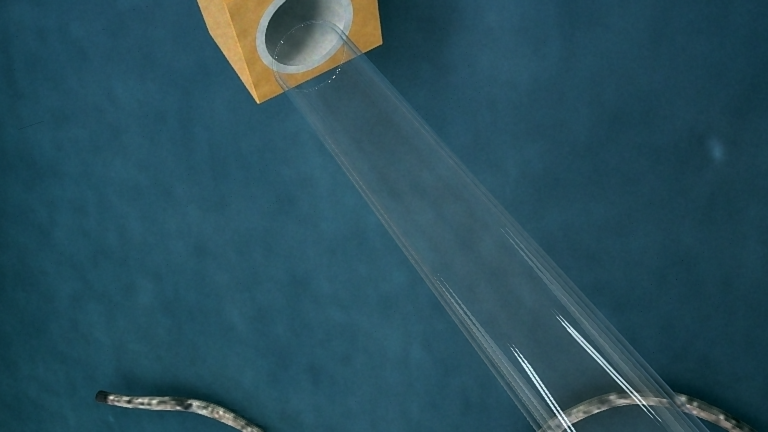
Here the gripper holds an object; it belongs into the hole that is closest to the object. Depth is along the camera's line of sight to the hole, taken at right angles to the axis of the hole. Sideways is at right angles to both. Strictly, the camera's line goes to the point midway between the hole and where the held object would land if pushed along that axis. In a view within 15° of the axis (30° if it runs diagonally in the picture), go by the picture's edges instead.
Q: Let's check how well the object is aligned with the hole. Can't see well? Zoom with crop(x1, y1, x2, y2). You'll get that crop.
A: crop(180, 0, 510, 330)
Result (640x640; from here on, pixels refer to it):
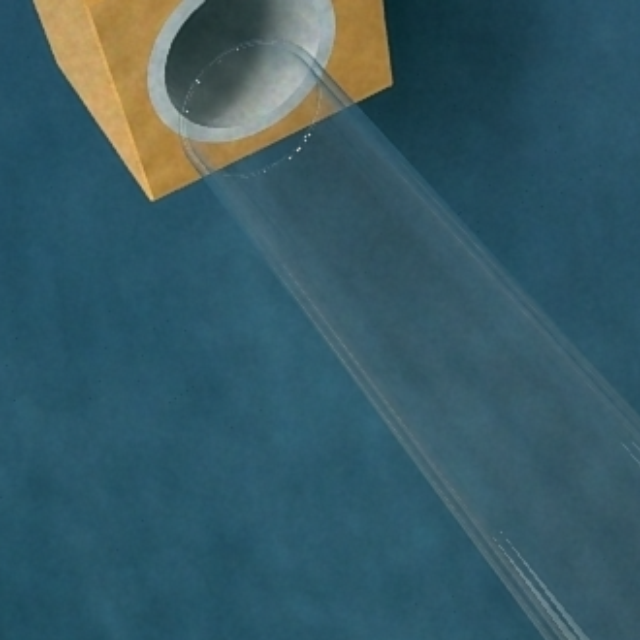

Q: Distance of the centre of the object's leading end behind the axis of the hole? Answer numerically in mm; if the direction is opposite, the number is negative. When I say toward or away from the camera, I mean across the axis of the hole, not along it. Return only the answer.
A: 2.3

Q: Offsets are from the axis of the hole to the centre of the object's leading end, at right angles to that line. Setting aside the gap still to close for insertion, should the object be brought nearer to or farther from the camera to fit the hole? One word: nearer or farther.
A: nearer

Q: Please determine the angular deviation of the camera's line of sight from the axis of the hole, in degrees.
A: 44°

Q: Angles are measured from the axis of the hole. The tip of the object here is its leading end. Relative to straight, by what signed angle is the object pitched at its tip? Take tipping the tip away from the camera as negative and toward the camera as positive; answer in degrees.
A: -6°

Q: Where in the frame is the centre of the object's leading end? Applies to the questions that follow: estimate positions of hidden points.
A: [251, 110]

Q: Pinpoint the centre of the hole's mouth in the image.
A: [243, 56]

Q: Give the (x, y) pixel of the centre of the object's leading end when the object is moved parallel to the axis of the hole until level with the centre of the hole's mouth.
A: [231, 84]

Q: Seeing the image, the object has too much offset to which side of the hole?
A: The left

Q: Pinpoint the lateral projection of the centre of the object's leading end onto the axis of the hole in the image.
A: [264, 81]

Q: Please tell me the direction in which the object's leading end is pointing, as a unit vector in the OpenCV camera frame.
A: [-0.48, -0.64, 0.60]

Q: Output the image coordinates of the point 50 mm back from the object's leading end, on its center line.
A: [462, 365]

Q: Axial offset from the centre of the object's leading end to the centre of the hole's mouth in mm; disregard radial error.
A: 5.5 mm
